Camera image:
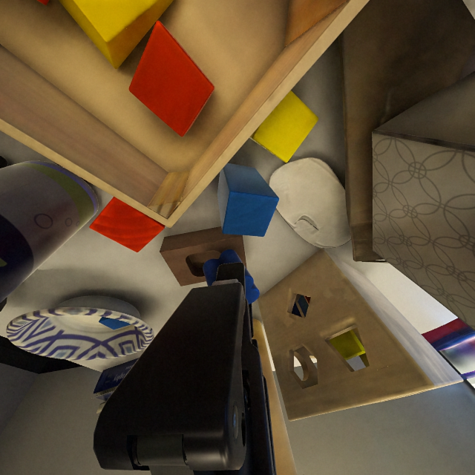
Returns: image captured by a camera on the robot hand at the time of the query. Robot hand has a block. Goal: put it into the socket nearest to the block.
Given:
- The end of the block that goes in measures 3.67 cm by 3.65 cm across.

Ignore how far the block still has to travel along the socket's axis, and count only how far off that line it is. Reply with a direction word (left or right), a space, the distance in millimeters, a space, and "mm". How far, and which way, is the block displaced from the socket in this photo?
right 18.0 mm
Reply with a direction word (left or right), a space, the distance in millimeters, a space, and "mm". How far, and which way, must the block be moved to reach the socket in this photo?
left 18.0 mm
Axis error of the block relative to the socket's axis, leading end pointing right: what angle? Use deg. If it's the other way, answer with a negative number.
-13.0
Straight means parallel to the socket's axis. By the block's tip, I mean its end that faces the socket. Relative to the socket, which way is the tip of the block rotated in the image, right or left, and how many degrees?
Left, 13.0 degrees
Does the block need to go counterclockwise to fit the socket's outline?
No
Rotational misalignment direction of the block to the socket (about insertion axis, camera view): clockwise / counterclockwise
counterclockwise
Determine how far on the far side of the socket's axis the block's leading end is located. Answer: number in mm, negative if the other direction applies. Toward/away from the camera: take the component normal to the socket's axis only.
-5.7
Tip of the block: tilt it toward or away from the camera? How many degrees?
Toward, 11.8°
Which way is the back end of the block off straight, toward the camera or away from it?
Toward the camera, by 11.8°.
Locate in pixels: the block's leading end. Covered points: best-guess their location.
[223, 267]
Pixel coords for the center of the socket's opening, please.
[206, 264]
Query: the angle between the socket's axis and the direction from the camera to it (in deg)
47.9 degrees
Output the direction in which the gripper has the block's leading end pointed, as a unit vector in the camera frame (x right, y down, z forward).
[-0.37, -0.43, 0.82]
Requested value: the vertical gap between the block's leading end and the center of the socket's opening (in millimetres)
11.2 mm
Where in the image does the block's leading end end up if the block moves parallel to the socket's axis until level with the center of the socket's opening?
[222, 259]
